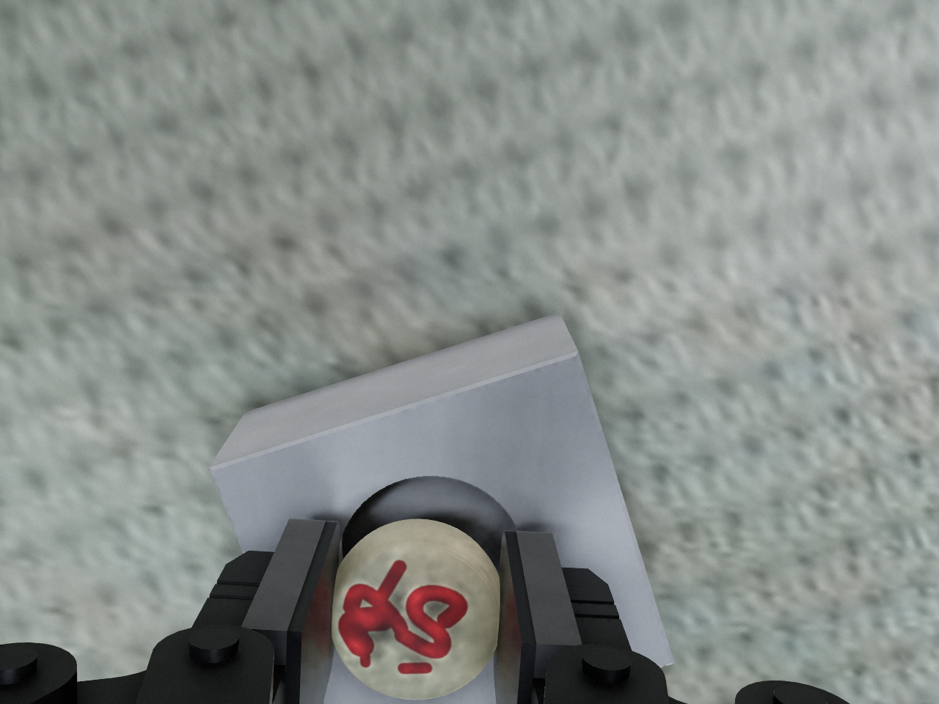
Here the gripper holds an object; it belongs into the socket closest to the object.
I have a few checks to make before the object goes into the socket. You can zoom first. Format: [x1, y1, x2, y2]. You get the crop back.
[220, 294, 630, 704]
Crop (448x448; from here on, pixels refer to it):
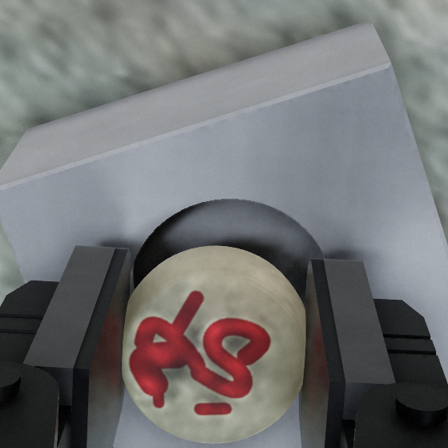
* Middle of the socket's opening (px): [230, 295]
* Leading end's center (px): [216, 325]
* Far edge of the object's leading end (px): [211, 406]
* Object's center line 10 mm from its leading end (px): [213, 359]
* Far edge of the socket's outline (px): [224, 388]
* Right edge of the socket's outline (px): [332, 301]
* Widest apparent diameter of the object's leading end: 177 px
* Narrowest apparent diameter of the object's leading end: 163 px
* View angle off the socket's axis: 24.2°
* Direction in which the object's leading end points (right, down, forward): [-0.02, -0.22, 0.98]
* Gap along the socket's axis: 0 mm
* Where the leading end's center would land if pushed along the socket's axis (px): [216, 324]

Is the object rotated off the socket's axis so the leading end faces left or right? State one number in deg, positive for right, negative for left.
-0.2

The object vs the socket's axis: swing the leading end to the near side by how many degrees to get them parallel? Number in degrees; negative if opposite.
0.7

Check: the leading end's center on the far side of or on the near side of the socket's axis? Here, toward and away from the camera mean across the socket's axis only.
Far side

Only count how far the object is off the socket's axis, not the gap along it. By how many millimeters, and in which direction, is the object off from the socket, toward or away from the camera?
4 mm away from the camera
